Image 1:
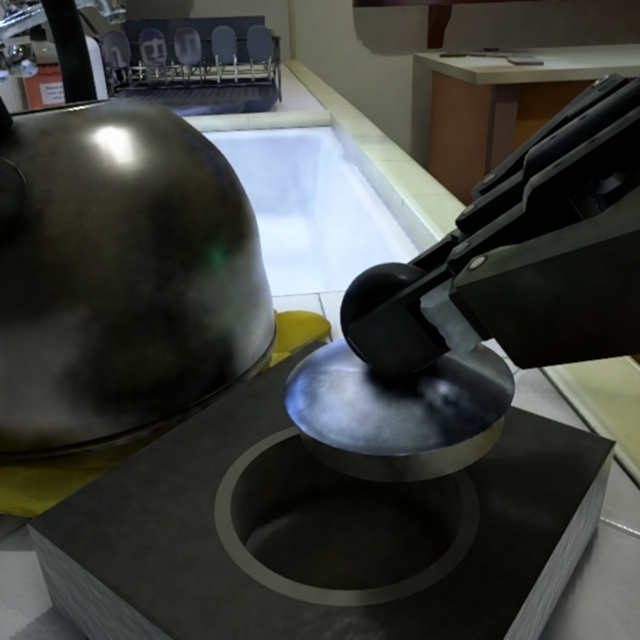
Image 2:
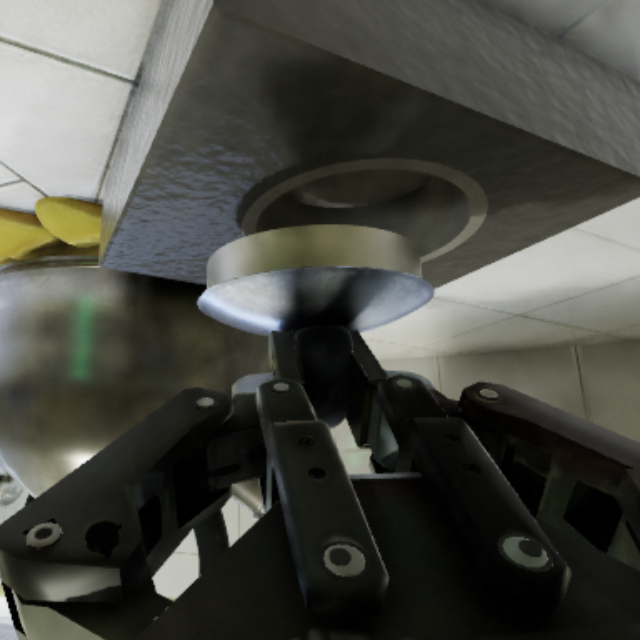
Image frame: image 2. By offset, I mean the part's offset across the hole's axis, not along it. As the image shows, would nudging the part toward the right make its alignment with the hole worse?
No
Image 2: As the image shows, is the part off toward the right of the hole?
No
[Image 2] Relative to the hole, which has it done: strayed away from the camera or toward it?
toward
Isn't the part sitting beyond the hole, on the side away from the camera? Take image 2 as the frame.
No
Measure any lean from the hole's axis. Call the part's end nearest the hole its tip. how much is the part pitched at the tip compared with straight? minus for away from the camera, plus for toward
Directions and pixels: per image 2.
+5°
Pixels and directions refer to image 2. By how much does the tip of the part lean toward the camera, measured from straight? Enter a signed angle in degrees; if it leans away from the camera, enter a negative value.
5°
